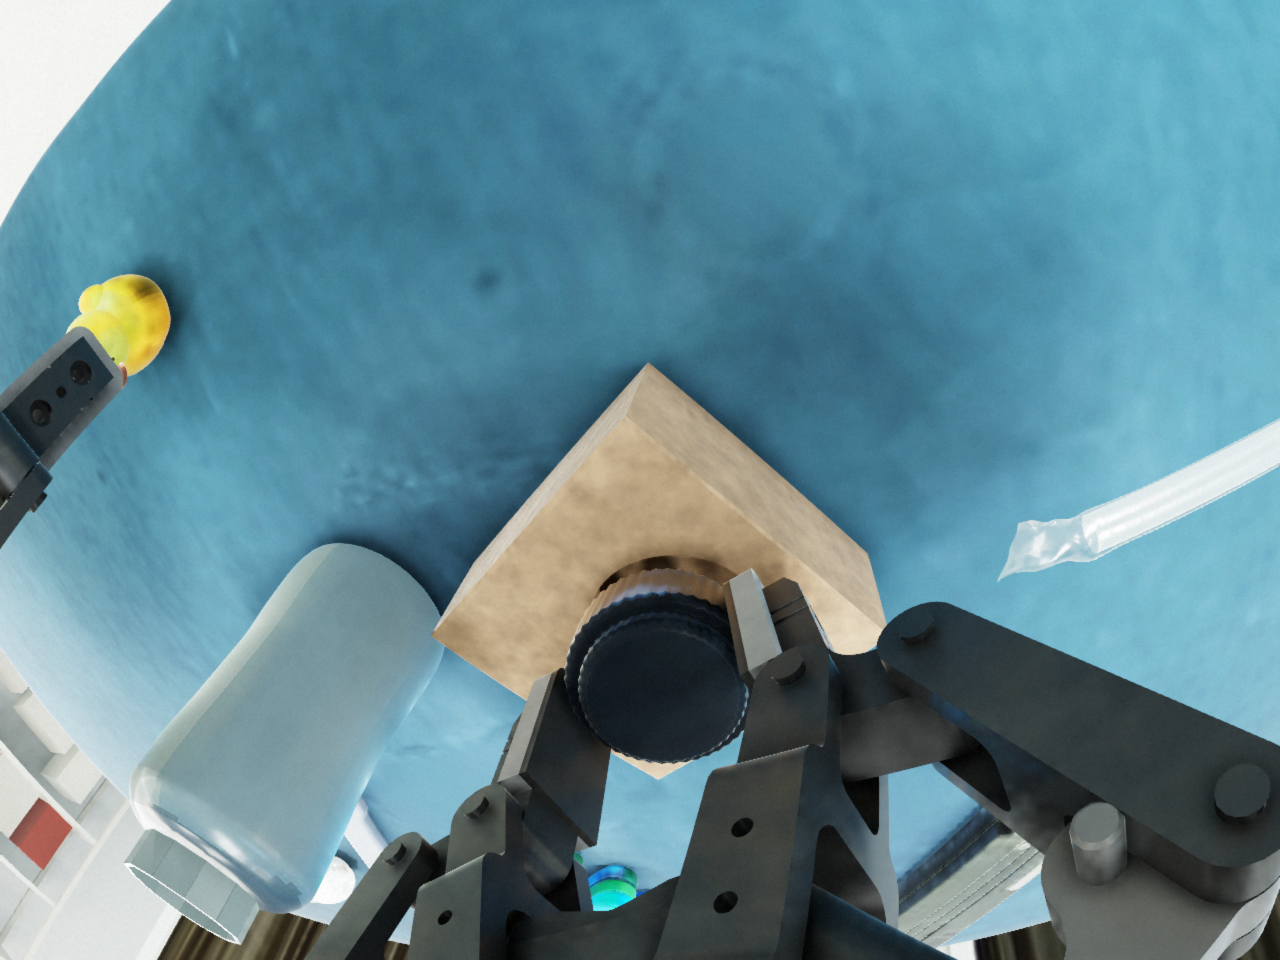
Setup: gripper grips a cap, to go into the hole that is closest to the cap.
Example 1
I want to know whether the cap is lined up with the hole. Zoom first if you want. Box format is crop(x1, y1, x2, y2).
crop(520, 500, 830, 810)
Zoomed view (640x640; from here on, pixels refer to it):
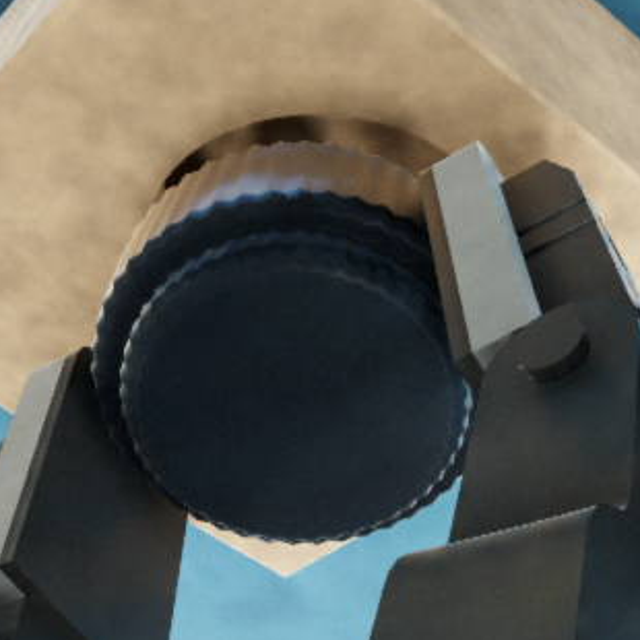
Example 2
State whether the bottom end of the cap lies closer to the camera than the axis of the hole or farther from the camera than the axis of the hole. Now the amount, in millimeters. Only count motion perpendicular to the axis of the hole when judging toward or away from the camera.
0.0 mm
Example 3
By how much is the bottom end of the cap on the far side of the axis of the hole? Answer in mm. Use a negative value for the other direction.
0.0
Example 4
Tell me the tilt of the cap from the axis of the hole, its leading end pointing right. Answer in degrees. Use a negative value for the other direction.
-1.3
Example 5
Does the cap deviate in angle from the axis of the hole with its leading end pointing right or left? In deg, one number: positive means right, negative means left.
-1.3
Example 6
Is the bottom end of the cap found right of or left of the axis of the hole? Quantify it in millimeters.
1.8 mm left
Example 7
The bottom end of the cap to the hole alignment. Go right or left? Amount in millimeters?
1.8 mm right
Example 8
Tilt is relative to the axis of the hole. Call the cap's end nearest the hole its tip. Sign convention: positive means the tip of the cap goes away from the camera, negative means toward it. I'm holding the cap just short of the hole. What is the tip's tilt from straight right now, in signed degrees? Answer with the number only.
16.6
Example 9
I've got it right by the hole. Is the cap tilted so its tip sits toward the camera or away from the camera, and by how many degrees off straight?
Tip away from the camera, 16.6°
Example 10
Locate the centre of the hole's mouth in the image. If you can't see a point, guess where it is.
(326, 265)
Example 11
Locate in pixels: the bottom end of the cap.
(303, 315)
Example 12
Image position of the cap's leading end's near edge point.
(326, 140)
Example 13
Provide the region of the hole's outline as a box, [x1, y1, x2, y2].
[144, 114, 512, 389]
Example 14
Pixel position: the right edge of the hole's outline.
(510, 288)
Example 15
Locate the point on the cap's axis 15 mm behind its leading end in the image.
(295, 385)
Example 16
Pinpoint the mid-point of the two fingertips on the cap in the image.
(297, 355)
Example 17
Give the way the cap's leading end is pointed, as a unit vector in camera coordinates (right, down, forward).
[0.09, -0.21, 0.97]
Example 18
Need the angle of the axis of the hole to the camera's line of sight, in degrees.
42.3
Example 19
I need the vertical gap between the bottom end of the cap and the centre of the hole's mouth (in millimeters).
8.7
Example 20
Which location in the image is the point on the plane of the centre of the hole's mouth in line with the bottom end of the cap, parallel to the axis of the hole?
(311, 262)
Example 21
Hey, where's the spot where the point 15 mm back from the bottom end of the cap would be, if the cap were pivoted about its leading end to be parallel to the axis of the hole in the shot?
(287, 416)
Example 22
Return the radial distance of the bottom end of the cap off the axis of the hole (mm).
1.8
